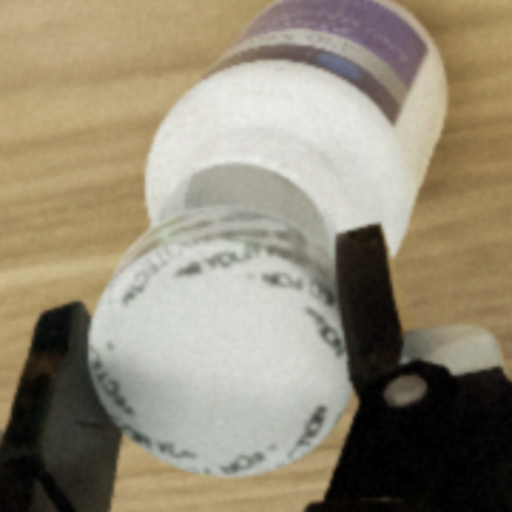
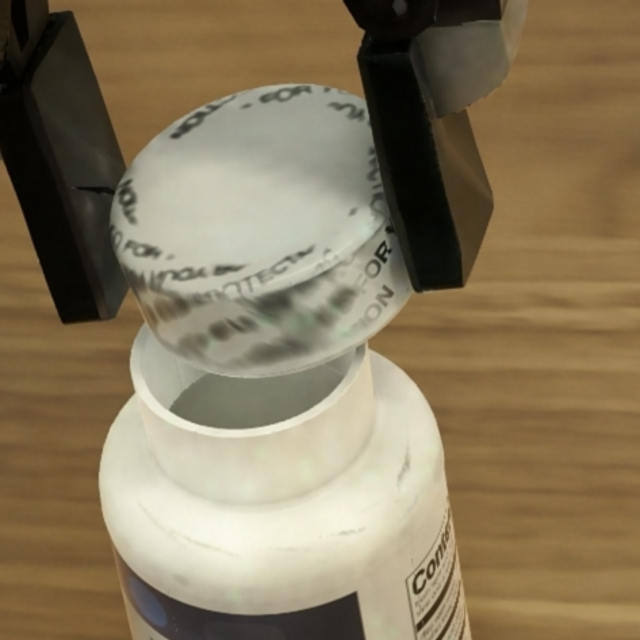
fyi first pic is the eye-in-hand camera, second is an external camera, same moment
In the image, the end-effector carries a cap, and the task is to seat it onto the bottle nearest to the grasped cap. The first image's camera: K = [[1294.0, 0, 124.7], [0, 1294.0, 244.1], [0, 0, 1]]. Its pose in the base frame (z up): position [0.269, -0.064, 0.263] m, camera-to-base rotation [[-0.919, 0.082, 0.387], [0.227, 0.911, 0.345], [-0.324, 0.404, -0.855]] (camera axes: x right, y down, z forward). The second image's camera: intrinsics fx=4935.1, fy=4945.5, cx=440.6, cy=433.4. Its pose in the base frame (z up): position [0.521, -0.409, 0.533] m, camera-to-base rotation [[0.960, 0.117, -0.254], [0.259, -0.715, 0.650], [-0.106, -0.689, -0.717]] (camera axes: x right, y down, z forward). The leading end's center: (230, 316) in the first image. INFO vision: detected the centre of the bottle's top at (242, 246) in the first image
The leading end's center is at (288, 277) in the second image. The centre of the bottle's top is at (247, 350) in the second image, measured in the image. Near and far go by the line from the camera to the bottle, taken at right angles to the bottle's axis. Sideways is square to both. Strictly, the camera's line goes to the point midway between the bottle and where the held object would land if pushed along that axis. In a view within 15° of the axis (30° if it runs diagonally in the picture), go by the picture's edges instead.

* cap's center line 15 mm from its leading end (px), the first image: (219, 358)
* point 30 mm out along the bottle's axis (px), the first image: (189, 334)
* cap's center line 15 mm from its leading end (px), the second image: (256, 194)
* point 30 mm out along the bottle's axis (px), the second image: (216, 183)
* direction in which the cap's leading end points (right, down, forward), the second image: [0.26, 0.69, 0.68]
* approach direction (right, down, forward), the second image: [0.11, 0.69, 0.72]
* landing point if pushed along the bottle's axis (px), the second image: (292, 298)
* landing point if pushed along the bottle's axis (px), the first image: (236, 305)

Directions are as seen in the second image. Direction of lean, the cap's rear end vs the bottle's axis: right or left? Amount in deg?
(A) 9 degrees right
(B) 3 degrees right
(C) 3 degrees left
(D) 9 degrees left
D

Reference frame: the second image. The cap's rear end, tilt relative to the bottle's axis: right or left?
left

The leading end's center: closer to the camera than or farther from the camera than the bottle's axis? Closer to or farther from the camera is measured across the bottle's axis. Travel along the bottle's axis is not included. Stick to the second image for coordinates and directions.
farther

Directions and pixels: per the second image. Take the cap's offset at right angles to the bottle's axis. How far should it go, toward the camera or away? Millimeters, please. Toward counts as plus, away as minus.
+8.1 mm

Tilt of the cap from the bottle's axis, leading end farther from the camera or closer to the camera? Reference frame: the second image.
closer

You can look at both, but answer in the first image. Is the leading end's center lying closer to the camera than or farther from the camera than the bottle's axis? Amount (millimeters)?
farther, 9.9 mm

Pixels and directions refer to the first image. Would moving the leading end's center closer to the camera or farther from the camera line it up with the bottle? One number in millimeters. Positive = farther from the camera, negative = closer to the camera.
-9.9
